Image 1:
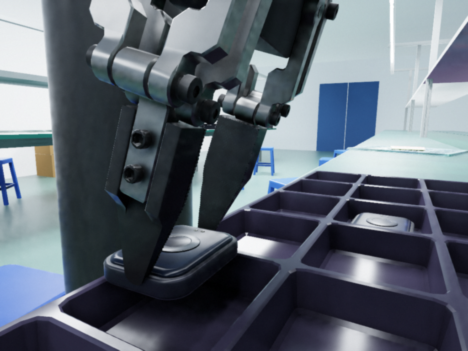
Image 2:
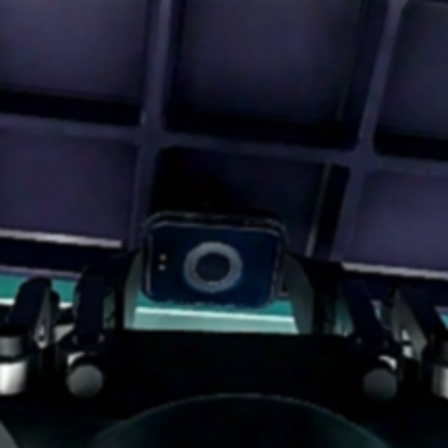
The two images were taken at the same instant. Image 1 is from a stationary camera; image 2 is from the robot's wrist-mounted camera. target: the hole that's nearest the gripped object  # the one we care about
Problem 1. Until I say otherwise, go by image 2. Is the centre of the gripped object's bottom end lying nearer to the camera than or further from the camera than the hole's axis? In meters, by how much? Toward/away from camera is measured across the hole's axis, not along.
Further, 0.0090 m
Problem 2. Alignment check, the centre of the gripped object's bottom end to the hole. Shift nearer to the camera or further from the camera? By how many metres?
Nearer, 0.0090 m
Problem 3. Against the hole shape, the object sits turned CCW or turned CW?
CCW
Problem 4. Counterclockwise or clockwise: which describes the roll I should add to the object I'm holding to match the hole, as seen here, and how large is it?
Clockwise, 1.6°.
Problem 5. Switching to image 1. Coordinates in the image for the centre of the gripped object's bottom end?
[176, 265]
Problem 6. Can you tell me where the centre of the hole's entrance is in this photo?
[184, 282]
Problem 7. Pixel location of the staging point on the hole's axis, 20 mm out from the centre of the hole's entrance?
[183, 232]
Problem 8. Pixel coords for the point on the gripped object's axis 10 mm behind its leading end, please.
[176, 242]
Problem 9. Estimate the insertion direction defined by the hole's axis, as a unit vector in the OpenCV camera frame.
[-0.01, 0.99, 0.16]
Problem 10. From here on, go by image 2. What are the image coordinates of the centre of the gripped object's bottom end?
[212, 249]
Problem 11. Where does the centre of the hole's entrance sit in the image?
[244, 225]
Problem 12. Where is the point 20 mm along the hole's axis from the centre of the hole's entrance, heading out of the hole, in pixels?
[248, 258]
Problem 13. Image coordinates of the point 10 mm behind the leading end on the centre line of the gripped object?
[213, 266]
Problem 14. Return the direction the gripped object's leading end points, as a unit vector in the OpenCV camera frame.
[-0.02, -0.37, 0.93]
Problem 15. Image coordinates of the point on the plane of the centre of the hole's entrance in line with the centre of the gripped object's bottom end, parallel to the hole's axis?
[212, 249]
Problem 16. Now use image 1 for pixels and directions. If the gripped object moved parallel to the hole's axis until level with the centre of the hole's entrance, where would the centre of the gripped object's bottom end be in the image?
[176, 265]
